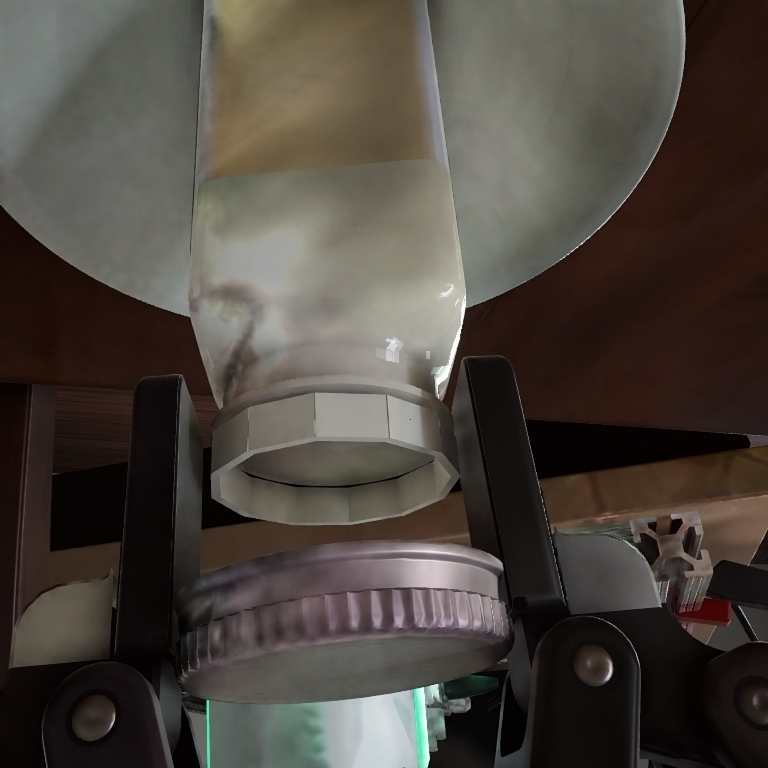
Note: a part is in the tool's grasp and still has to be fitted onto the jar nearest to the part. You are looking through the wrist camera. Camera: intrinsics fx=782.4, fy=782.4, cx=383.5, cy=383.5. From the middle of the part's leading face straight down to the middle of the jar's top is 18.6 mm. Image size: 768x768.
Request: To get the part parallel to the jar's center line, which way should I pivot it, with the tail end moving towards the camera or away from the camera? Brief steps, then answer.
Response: If it were straight, the part would be seen about 77° from end-on
It's seen about 75° from end-on
Its tail end leans 77 - 75 = 2° towards the camera, so its leading end points away from the camera
Answer: Away

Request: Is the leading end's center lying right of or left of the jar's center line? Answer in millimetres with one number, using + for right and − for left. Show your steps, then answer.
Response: Leading end at [341, 594], jar at [335, 487]
Gap along the axis ≈ 18.6 mm
Pushed straight on, it lands at [336, 465]
Its miss has a component of 2.1 px right
Scale that way ≈ 6.71 px/mm
Offset = 2.1 / 6.71 = 0.3 mm
Answer: 0.3

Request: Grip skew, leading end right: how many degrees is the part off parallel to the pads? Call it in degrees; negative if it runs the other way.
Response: -1

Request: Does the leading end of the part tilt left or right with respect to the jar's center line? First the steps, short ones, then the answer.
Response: Leading end at [341, 594]
10 mm back along its center line: [349, 673]
If it were straight, that would be at [344, 673]
The difference has a component of 4.4 px right
At about 7.89 px/mm, that's 4.4 / 7.89 = 0.6 mm
Its tail end leans asin(0.6 / 10) = 3° that way, so its leading end points left
Answer: Left

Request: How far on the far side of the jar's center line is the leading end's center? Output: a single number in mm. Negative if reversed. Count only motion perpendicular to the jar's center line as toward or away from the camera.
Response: -9.0

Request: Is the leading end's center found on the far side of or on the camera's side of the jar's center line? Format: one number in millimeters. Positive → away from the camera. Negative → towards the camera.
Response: -9.0
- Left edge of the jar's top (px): [209, 492]
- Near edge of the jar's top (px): [333, 436]
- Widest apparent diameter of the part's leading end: 339 px
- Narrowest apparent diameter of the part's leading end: 92 px
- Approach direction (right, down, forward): [-0.06, -0.88, 0.47]
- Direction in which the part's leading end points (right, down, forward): [-0.12, -0.86, 0.49]
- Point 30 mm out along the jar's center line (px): [343, 694]
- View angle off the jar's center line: 69°
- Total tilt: 4°
